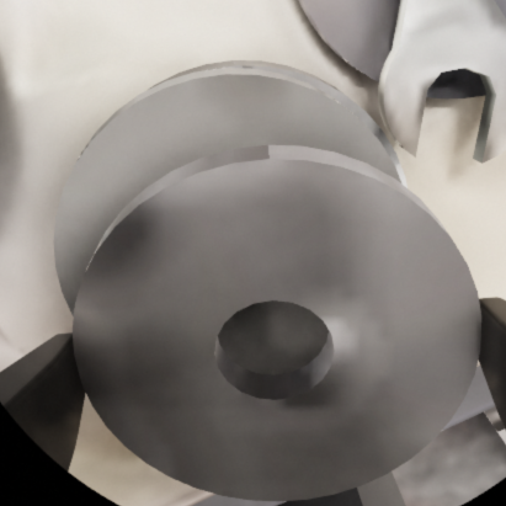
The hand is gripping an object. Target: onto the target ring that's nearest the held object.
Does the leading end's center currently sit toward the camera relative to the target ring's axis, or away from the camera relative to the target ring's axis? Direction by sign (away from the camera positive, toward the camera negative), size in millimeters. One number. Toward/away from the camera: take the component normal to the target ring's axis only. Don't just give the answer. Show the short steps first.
Leading end at [272, 328], target ring at [234, 254]
Gap along the axis ≈ 14.4 mm
Pushed straight on, it lands at [263, 293]
Its miss has a component of 44.3 px away from the camera
Scale that way ≈ 4.22 px/mm
Offset = 44.3 / 4.22 = 10.5 mm
Answer: +10.5
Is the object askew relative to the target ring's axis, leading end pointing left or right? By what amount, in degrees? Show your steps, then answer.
Leading end at [272, 328]
10 mm back along its center line: [274, 360]
If it were straight, that would be at [279, 358]
The difference has a component of 5.4 px left
At about 5.58 px/mm, that's 5.4 / 5.58 = 1.0 mm
Its back end leans asin(1.0 / 10) = 6° that way, so its leading end points right
Answer: 6 deg right
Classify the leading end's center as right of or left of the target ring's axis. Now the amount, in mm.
4.3 mm right
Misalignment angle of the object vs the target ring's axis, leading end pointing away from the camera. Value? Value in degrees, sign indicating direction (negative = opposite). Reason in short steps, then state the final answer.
Leading end at [272, 328]
10 mm back along its center line: [274, 360]
If it were straight, that would be at [279, 358]
The difference has a component of 0.7 px away from the camera
At about 4.69 px/mm, that's 0.7 / 4.69 = 0.1 mm
Its back end leans asin(0.1 / 10) = 1° that way, so its leading end points toward the camera
Answer: -1
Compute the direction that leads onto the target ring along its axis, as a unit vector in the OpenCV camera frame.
[-0.06, -0.37, 0.93]
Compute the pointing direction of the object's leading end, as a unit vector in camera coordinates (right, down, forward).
[0.04, -0.41, 0.91]
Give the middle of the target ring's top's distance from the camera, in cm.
13.4 cm
